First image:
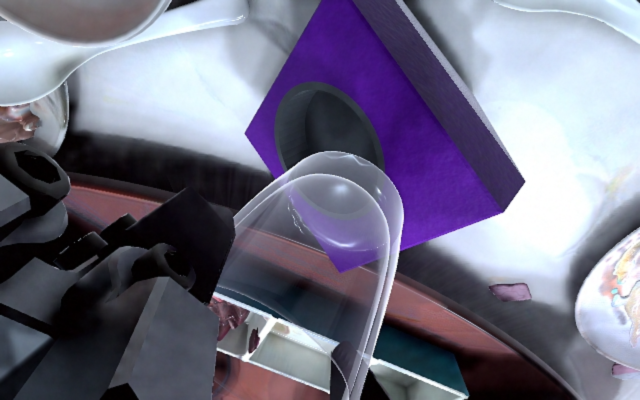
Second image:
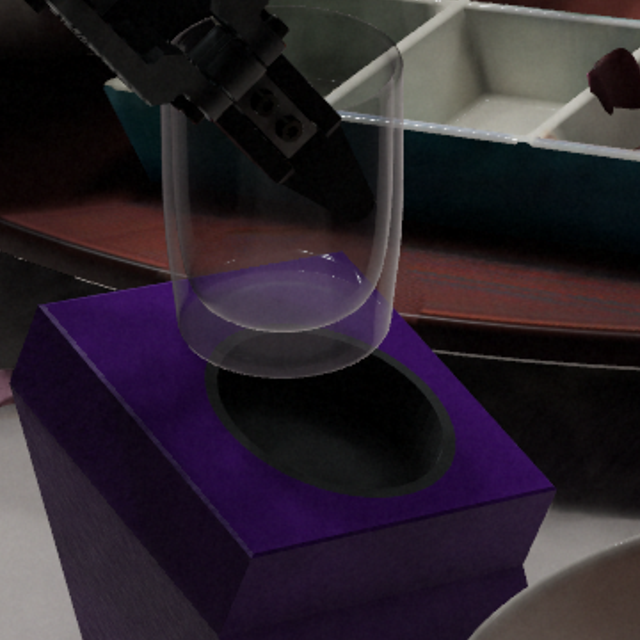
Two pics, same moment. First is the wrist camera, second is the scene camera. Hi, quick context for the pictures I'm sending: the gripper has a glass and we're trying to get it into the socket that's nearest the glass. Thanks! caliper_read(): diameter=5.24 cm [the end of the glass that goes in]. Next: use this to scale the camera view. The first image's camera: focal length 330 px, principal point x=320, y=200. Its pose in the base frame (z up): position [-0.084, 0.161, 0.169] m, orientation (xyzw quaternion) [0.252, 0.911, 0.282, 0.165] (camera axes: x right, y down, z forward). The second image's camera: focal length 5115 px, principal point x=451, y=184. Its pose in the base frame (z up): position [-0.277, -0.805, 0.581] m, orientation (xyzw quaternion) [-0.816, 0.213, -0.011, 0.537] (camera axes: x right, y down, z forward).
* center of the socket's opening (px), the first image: x=323, y=156
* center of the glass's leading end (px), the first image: x=342, y=205
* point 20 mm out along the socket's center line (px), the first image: x=288, y=174
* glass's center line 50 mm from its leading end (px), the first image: x=285, y=301
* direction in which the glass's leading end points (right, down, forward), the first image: [0.38, -0.53, 0.76]
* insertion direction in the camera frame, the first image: [0.66, -0.43, 0.62]
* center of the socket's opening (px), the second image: x=330, y=409
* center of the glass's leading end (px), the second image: x=284, y=323
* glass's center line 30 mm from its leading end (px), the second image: x=283, y=211
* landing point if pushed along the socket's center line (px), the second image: x=273, y=349
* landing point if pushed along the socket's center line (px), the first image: x=354, y=197

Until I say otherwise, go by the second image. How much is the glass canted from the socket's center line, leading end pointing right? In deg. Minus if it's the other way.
19

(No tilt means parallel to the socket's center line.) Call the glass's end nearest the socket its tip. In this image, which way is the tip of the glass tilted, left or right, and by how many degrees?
Right, 19 degrees

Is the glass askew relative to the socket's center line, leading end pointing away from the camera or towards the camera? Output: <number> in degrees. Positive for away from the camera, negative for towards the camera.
-1

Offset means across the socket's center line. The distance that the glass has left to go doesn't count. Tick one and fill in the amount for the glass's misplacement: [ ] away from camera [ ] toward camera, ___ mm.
Away from camera, 13.3 mm

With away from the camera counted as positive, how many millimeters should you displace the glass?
-13.3 mm

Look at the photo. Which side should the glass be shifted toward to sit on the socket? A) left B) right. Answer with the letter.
B

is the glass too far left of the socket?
yes
